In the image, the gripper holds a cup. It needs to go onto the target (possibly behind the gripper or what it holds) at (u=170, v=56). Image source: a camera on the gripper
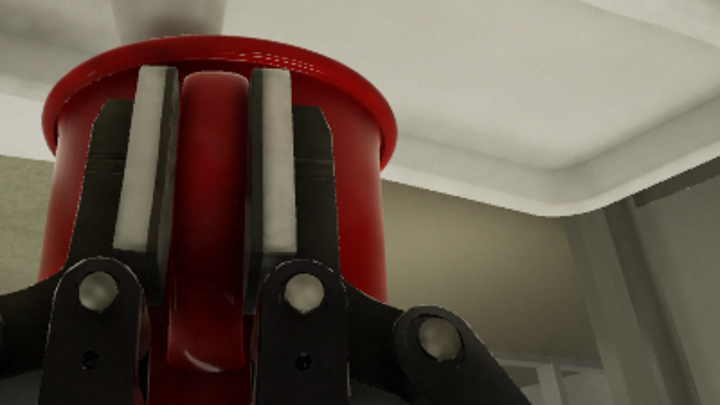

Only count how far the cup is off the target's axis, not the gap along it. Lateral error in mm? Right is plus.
12.3 mm
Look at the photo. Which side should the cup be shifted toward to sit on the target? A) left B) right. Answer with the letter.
A
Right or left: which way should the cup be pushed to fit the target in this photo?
It should be pushed to the left.
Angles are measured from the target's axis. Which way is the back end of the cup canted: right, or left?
It's canted left.
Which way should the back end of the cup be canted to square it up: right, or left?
It should be canted right.
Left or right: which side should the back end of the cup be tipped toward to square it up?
Right
